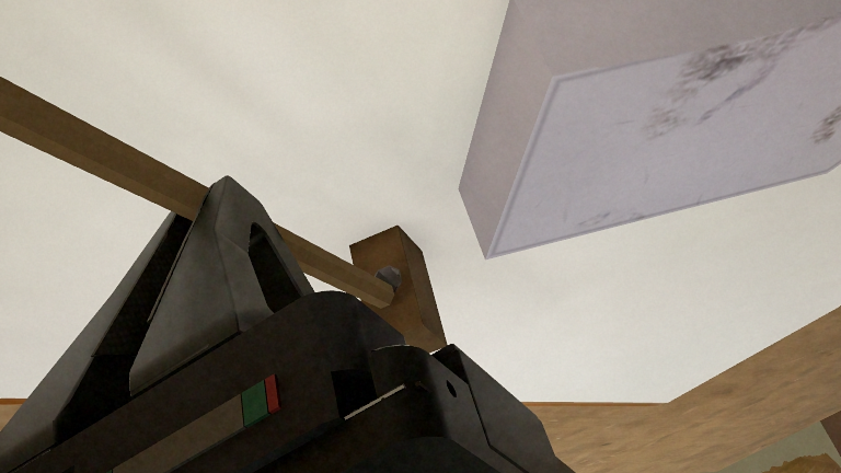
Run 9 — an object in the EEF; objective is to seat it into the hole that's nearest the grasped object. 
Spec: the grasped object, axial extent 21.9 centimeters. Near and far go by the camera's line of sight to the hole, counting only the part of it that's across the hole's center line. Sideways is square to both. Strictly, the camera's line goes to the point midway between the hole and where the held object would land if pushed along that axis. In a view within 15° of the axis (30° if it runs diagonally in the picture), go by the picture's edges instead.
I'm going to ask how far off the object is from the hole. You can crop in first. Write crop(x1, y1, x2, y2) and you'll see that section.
crop(330, 230, 450, 350)
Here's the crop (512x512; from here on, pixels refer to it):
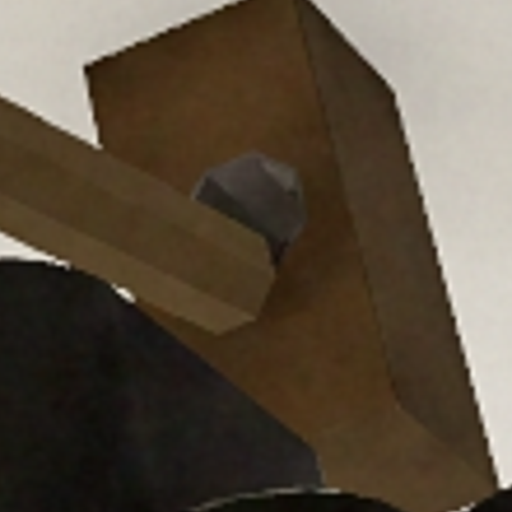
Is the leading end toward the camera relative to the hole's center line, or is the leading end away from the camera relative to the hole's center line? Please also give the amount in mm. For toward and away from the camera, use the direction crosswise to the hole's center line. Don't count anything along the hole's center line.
Toward, 6.4 mm
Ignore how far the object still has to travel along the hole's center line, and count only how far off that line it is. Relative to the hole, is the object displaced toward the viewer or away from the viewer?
Toward the viewer
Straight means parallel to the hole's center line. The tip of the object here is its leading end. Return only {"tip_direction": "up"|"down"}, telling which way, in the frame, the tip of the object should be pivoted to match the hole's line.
{"tip_direction": "down"}
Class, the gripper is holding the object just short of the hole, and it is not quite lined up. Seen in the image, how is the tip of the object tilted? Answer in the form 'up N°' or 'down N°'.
up 6.9°
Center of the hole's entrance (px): (242, 217)
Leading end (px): (224, 277)
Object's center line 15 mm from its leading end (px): (132, 231)
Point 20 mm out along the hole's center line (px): (137, 123)
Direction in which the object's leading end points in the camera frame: [0.42, 0.30, 0.86]
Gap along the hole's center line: 6.2 mm
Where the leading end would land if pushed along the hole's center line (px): (255, 304)
